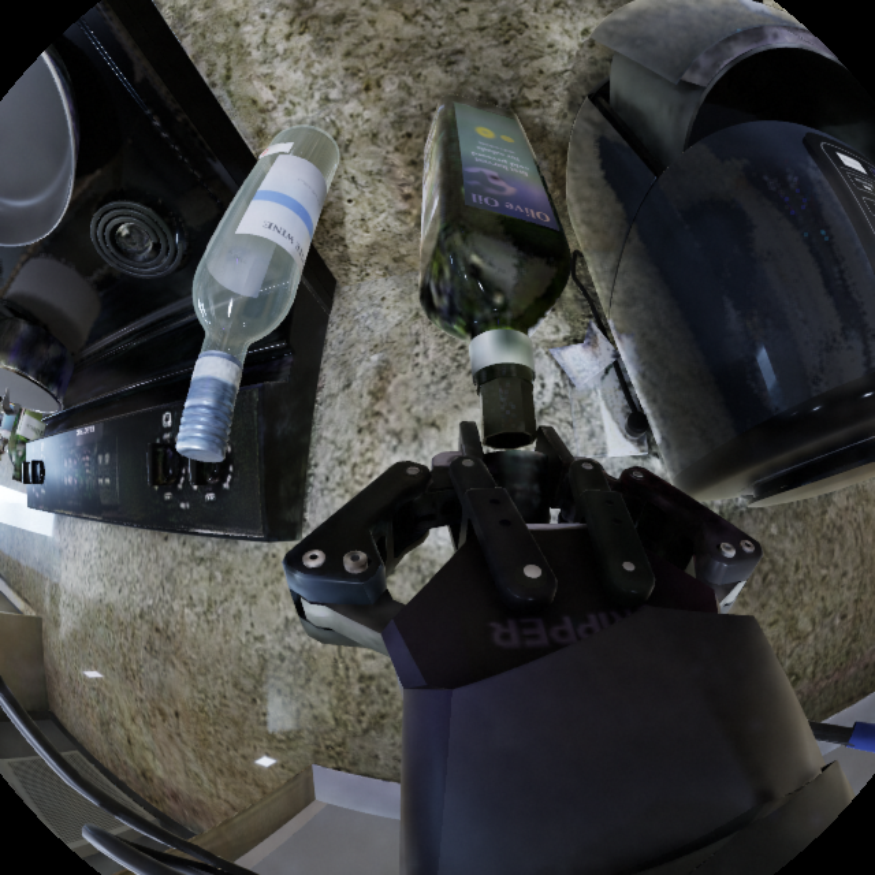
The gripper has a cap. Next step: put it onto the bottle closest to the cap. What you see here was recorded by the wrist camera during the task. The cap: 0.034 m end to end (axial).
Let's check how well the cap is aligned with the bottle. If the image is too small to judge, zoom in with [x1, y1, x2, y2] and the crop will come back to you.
[440, 380, 580, 520]
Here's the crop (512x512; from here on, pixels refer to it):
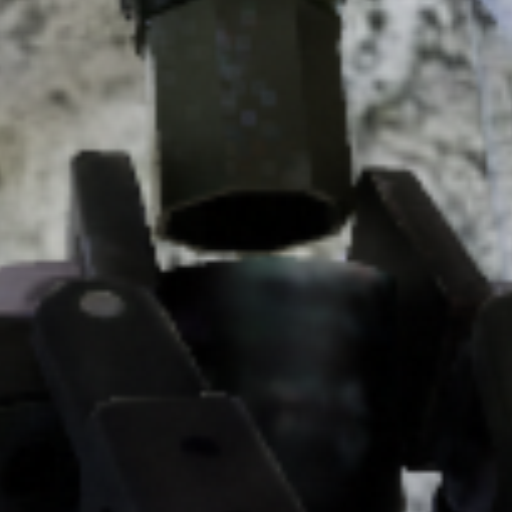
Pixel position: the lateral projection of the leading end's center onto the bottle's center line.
(259, 310)
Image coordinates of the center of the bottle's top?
(253, 223)
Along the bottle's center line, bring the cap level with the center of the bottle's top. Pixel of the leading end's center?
(257, 201)
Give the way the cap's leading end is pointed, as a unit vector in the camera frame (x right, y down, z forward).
[0.02, -0.95, 0.30]
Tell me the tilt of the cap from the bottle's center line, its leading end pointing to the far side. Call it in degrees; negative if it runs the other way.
-2.6
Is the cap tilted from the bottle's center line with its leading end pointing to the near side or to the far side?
near side
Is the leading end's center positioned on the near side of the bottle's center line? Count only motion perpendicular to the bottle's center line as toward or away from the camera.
yes
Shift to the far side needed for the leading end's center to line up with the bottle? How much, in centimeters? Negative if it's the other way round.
0.8
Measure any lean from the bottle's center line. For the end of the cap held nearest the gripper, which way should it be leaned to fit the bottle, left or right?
right
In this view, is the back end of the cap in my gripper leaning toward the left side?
Yes
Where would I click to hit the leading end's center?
(263, 292)
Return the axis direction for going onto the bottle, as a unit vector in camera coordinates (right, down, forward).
[0.00, -0.94, 0.35]
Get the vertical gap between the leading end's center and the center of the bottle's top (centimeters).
1.1 cm
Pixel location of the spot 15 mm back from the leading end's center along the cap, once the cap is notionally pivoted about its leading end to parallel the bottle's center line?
(270, 420)
